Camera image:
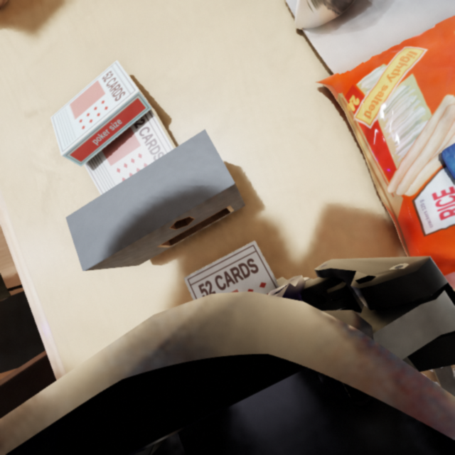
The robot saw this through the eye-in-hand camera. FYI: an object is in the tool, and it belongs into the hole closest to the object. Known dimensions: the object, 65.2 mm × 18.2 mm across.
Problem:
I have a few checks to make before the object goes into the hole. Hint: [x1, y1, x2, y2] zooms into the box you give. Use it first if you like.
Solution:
[100, 130, 270, 300]
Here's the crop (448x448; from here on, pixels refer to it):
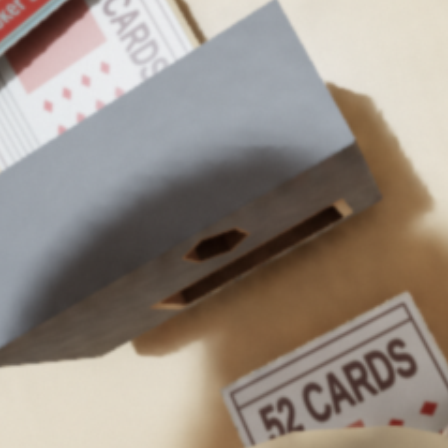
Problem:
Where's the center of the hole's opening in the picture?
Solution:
[254, 258]
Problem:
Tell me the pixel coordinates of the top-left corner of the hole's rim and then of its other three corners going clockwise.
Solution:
[159, 303], [332, 204], [344, 216], [187, 305]
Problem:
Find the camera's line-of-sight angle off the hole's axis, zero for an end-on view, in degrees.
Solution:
74.1°
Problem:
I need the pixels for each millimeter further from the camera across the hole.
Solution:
0.8
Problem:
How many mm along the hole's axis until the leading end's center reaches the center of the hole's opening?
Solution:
34.3 mm
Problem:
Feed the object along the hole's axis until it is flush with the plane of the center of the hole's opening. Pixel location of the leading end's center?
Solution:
[271, 248]
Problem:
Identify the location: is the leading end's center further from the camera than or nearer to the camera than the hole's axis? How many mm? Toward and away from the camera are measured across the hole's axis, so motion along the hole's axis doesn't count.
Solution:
Can't tell exactly from this view: probably between 10.0 mm nearer and 0.0 mm. A closer look or another angle would help.
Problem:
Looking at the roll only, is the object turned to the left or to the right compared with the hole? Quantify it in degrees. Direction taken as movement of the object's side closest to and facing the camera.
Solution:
right, 5.9°
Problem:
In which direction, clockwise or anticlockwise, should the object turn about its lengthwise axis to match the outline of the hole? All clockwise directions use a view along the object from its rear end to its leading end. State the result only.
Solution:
anticlockwise
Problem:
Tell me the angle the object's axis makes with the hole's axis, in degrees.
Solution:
0.8°
